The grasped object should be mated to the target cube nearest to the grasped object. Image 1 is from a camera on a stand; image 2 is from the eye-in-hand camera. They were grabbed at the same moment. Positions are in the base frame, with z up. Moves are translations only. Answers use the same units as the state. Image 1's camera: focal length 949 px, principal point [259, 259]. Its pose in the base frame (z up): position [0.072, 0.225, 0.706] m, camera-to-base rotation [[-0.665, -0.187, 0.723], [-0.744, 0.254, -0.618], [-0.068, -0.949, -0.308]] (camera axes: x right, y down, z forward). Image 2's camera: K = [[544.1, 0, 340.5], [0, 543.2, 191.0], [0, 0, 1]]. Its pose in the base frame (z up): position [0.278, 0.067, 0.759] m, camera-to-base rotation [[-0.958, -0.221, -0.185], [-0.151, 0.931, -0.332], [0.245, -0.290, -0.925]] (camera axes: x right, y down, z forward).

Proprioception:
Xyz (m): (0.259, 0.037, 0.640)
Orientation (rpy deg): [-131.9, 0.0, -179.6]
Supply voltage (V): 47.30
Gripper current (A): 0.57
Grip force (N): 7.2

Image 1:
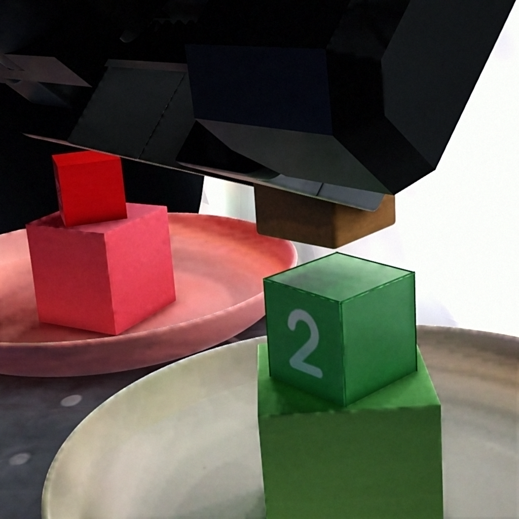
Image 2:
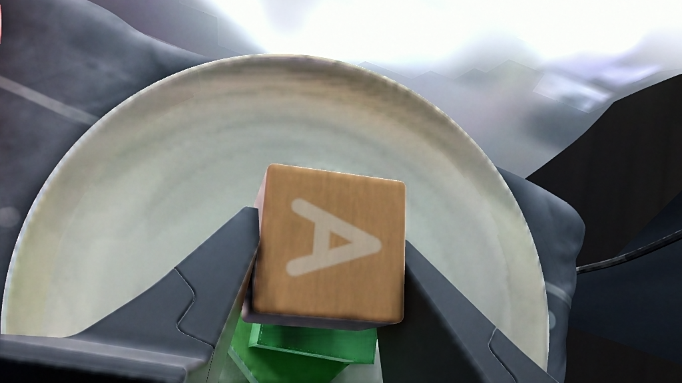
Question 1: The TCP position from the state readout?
(0.259, 0.037, 0.640)

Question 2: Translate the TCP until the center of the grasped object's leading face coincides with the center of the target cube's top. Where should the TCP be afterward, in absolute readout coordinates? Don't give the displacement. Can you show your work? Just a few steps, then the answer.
Now at (0.259, 0.037, 0.640)
Move by (-0.008, 0.004, -0.011)
x: 0.259 - 0.008 = 0.251
y: 0.037 + 0.004 = 0.041
z: 0.640 - 0.011 = 0.629
Answer: (0.251, 0.041, 0.629)

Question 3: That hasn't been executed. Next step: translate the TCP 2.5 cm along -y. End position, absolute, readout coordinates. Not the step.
(0.259, 0.012, 0.640)
